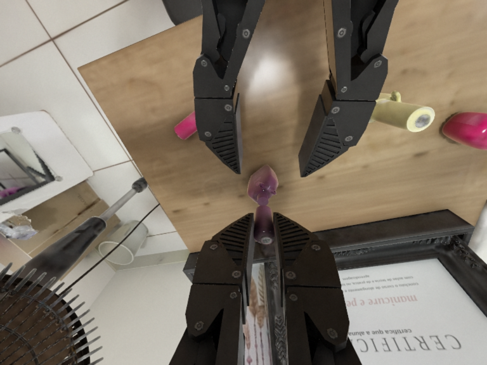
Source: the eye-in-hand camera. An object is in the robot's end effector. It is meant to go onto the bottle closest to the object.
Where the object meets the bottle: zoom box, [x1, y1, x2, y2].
[220, 160, 320, 260]
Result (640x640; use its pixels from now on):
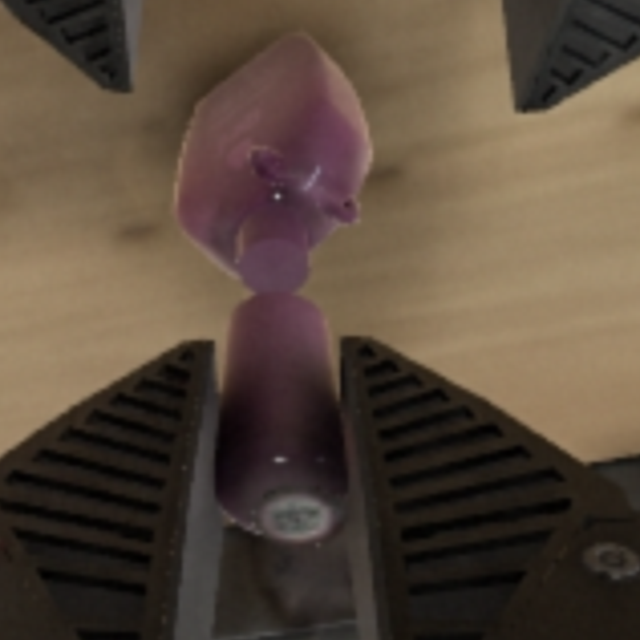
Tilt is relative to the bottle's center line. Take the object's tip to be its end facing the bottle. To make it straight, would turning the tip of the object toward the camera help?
No
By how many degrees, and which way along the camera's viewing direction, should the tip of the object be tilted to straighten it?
3° away from the camera
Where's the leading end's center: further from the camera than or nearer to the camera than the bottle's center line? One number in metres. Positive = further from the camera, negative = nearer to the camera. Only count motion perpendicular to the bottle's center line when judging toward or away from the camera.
0.0002
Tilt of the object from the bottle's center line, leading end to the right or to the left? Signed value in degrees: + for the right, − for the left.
1
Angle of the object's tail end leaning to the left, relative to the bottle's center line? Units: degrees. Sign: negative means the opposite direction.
1
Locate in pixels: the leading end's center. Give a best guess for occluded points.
(277, 328)
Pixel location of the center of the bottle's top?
(273, 268)
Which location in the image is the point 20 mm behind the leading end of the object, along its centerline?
(279, 428)
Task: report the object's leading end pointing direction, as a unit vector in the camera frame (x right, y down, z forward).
[0.08, -0.53, 0.84]
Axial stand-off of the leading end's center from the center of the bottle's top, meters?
0.0151 m
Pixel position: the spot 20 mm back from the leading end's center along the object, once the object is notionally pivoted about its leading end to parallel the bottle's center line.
(281, 423)
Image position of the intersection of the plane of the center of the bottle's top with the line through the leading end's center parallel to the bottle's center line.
(274, 269)
